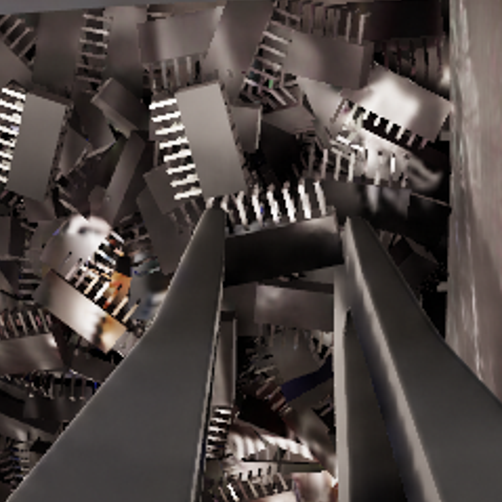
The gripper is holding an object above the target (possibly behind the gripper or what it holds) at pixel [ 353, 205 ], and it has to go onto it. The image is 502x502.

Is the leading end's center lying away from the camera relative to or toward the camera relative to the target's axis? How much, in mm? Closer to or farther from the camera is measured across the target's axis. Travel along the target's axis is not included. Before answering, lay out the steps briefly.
Leading end at (274, 226), target at (353, 205)
Gap along the axis ≈ 19.3 mm
Pushed straight on, it lands at (283, 191)
Its miss has a component of 4.5 px toward the camera
Scale that way ≈ 5.09 px/mm
Offset = 4.5 / 5.09 = 0.9 mm
=> 0.9 mm toward
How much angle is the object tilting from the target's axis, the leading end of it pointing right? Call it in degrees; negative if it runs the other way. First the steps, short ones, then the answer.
Leading end at (274, 226)
10 mm back along its center line: (269, 249)
If it were straight, that would be at (268, 247)
The difference has a component of 0.6 px right
At about 6.51 px/mm, that's 0.6 / 6.51 = 0.1 mm
Its back end leans asin(0.1 / 10) = 1° that way, so its leading end points left
=> -1
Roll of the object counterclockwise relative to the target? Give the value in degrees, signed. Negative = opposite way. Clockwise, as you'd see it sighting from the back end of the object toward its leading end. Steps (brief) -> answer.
Across its leading end, its midline runs from (215, 238) to (335, 213)
Matched to the target, that would run from (212, 218) to (336, 233)
So it's rolled about 20° counterclockwise
=> 20
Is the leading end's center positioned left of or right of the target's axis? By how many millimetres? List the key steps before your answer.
Leading end at (274, 226), target at (353, 205)
Gap along the axis ≈ 19.3 mm
Pushed straight on, it lands at (283, 191)
Its miss has a component of 70.8 px left
Scale that way ≈ 5.34 px/mm
Offset = 70.8 / 5.34 = 13.3 mm
=> 13.3 mm left
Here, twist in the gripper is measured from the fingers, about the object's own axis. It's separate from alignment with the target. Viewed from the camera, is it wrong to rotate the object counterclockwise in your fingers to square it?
Yes
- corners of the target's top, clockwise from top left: (301, 176), (411, 189), (404, 233), (296, 220)
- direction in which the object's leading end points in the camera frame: [0.09, -0.27, 0.96]
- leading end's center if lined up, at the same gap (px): (353, 241)
